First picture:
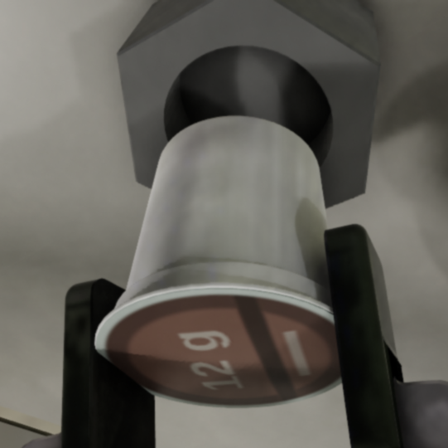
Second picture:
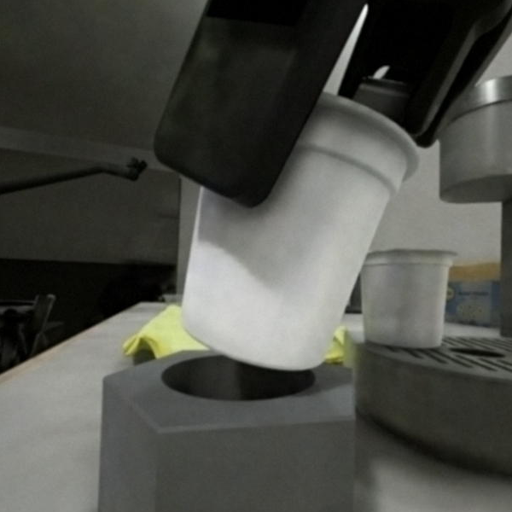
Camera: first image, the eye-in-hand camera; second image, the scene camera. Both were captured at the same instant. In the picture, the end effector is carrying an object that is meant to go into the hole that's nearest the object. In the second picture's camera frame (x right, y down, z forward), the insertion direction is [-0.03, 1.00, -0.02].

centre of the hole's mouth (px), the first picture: (247, 128)
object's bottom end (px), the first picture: (239, 173)
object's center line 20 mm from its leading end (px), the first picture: (235, 244)
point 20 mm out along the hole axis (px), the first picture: (237, 174)
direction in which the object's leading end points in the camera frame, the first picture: [0.01, -0.80, 0.60]
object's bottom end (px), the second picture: (252, 336)
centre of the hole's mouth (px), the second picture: (239, 371)
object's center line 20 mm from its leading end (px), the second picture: (274, 258)
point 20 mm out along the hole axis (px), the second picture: (242, 296)
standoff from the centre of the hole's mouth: 10.3 mm
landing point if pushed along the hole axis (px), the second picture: (251, 377)
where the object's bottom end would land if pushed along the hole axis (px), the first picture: (244, 150)
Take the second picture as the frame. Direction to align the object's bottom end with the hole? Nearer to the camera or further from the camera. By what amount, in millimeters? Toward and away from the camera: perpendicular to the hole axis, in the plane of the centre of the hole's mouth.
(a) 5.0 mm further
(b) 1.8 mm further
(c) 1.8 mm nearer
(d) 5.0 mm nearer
a
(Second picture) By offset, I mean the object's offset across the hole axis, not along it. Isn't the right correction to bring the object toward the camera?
No
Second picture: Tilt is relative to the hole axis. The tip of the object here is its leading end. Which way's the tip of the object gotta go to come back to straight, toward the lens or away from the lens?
Toward
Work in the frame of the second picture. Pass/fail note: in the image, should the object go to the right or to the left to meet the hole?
To the left
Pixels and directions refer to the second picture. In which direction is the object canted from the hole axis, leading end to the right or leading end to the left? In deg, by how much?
13 deg left
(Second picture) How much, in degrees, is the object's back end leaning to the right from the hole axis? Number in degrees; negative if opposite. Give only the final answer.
13
